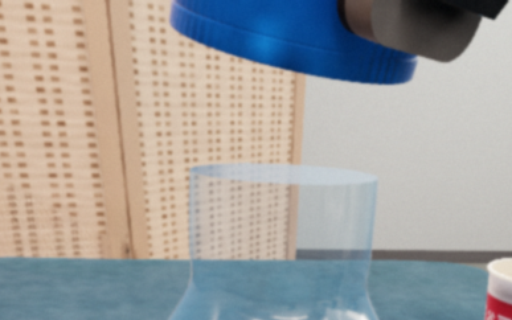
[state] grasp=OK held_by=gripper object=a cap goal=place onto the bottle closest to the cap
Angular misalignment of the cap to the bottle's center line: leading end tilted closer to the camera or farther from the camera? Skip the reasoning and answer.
Farther
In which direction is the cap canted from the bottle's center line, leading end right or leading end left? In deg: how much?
Left, 9 deg
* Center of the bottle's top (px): (283, 171)
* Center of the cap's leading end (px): (292, 48)
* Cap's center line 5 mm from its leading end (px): (299, 13)
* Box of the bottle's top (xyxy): [189, 161, 378, 184]
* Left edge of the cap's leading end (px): (170, 21)
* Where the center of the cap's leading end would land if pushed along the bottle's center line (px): (286, 171)
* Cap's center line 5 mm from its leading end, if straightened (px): (294, 12)
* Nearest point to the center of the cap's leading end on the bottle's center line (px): (289, 48)
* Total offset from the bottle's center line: 0.6 mm
